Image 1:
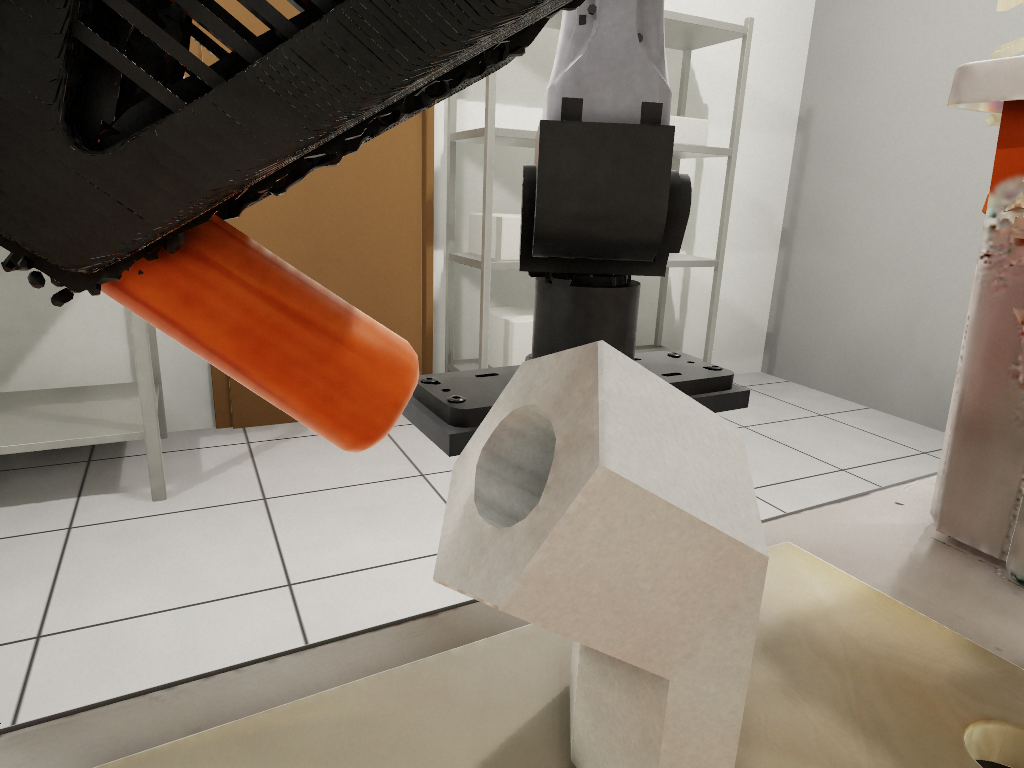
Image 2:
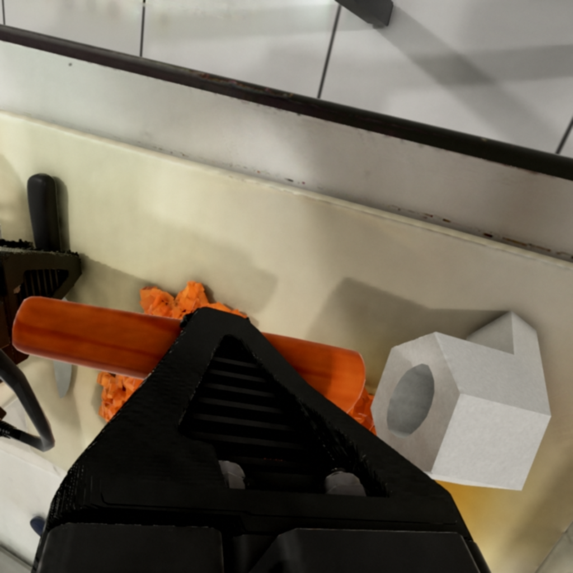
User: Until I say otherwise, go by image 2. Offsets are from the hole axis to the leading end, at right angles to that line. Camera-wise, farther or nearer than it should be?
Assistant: Farther
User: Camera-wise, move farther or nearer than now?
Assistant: Nearer
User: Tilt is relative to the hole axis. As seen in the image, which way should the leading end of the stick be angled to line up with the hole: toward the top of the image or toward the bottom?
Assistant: bottom
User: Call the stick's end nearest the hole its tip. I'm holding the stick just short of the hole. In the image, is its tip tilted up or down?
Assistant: Up
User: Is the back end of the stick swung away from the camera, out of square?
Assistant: No
